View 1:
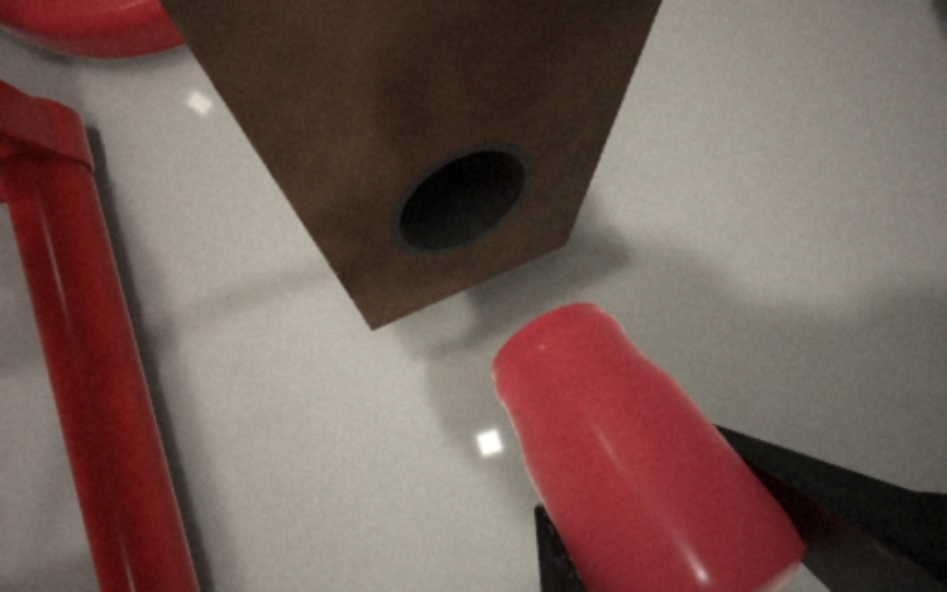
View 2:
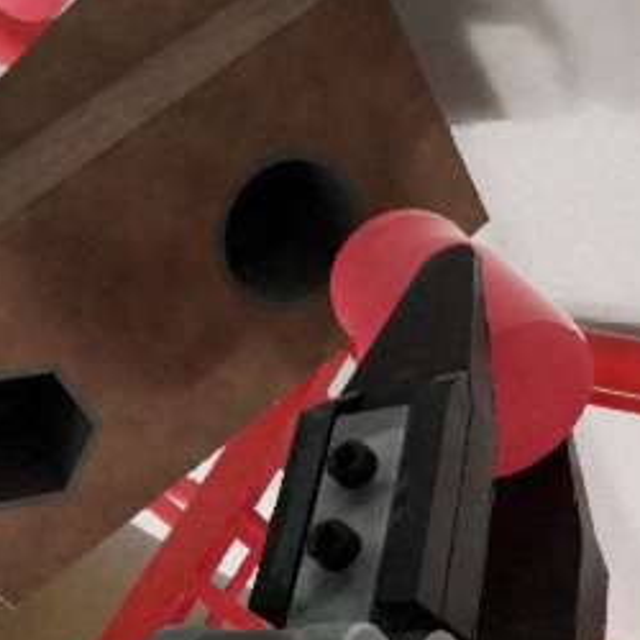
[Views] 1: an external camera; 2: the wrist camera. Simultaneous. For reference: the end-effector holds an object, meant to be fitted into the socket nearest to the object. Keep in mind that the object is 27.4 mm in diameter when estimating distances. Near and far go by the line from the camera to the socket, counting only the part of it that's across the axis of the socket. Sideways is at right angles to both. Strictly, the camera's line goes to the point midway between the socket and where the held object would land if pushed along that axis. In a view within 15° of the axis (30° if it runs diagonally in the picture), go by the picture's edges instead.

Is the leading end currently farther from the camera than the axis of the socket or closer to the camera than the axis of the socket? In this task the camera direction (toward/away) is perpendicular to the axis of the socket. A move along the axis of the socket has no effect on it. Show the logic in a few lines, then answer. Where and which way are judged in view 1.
View 1: leading end at (548, 347), socket at (464, 205)
View 2: leading end at (396, 272), socket at (290, 232)
Let g be the gap along the axis, d the offset away from view 1's camera, and s the offset to the right in view 1
s ≈ 0.2 mm
In view 1 it looks 29.8 mm out along the axis: 0.84 g + 0.54 d = 29.8
In view 2 it looks -1.9 mm across the axis (down is positive): -0.98 d - 0.2 s = -1.9
Solving: g = 34.3 mm, d = 1.9 mm
Answer: farther

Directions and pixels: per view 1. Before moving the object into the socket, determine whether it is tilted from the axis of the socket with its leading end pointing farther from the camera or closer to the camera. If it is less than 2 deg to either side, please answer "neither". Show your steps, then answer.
If it were straight, the object would be seen about 79° from end-on
It's seen about 65° from end-on
Its tail end leans 79 - 65 = 14° closer to the camera, so its leading end points farther from the camera
Answer: farther

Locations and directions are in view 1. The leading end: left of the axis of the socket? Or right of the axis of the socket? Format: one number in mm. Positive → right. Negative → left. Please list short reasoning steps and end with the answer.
Leading end at (548, 347), socket at (464, 205)
Gap along the axis ≈ 34.2 mm
Pushed straight in, it lands at (467, 209)
Its miss has a component of 1.0 px right
Scale that way ≈ 4.75 px/mm
Offset = 1.0 / 4.75 = 0.2 mm
Answer: 0.2
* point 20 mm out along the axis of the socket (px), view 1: (509, 282)
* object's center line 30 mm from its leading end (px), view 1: (655, 511)
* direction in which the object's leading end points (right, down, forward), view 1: [-0.40, -0.70, 0.59]
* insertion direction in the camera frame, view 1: [-0.44, -0.82, 0.37]
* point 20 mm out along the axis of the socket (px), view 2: (345, 259)
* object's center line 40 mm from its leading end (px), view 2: (511, 401)
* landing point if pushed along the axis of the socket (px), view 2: (295, 223)
